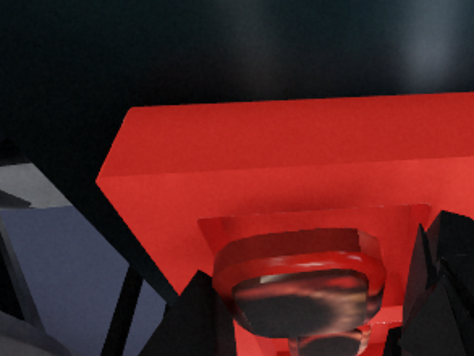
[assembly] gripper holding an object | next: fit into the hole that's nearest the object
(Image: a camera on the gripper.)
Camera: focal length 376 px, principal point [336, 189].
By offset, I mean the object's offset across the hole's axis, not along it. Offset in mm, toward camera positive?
16.8 mm
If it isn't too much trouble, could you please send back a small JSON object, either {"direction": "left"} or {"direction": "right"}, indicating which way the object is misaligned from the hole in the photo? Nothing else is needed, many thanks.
{"direction": "left"}
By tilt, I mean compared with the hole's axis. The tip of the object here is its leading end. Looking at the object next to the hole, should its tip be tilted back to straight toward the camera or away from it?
Its tip should be tilted back away from the camera.
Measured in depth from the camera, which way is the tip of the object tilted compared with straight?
Toward the camera
